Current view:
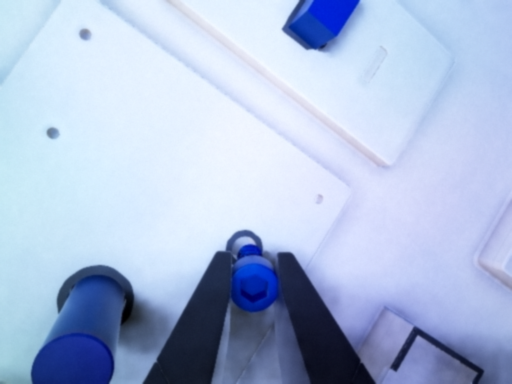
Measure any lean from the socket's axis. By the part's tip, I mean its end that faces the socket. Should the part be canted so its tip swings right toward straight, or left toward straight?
Left
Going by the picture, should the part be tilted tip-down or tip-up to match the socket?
tip-down
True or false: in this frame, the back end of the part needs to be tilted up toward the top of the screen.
True
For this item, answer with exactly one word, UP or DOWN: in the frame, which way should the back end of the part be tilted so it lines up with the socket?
UP
